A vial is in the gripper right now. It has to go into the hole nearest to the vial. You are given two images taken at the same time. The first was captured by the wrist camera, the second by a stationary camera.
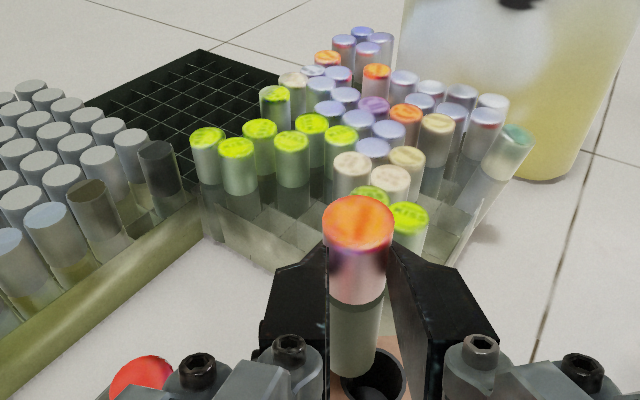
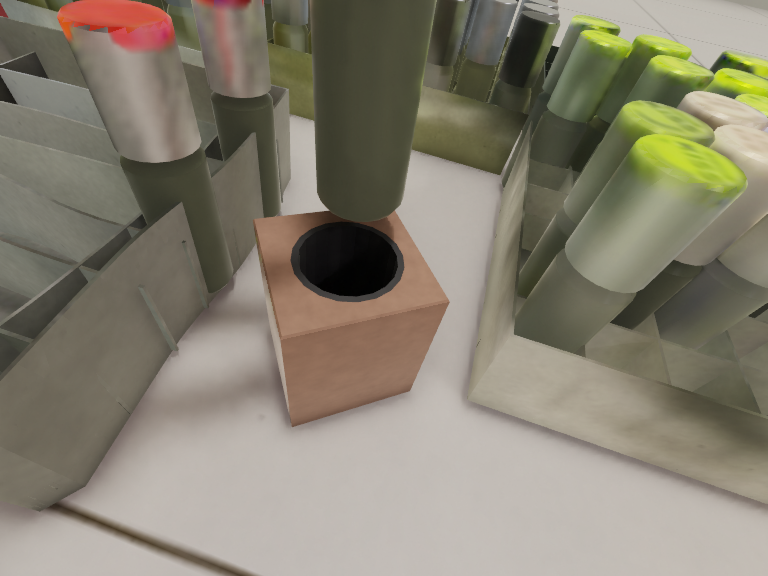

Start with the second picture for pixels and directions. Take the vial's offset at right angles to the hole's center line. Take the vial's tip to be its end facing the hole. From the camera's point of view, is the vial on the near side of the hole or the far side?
The far side.
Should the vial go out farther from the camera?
No
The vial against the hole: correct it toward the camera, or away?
toward the camera
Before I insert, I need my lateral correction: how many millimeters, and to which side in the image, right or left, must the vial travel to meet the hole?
1.2 mm, left
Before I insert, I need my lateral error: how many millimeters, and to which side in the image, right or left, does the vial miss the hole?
1.2 mm, right
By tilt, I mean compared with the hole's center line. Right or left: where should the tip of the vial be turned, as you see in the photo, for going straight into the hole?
left
